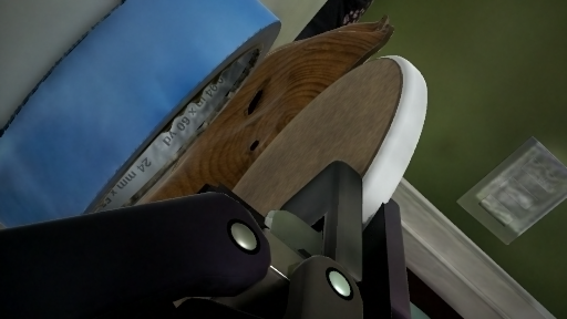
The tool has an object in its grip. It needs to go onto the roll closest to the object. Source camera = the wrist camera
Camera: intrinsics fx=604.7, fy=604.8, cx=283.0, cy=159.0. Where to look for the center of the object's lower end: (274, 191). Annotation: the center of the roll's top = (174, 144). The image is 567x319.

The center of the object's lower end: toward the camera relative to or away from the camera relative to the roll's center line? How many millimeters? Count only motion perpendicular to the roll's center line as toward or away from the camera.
Hard to tell from this view: somewhere between 16 mm toward and 3 mm toward. I'd look again from closer, or from another side.

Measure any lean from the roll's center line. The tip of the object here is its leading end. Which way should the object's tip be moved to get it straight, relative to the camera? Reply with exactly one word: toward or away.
away

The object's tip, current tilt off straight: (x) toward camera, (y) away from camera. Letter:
x

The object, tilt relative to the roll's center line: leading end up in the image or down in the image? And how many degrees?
down, 4 deg

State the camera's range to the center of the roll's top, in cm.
18.2 cm

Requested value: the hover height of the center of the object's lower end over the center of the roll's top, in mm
31 mm

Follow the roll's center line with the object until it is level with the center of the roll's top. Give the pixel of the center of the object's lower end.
(195, 119)

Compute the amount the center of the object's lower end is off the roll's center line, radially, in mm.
11 mm
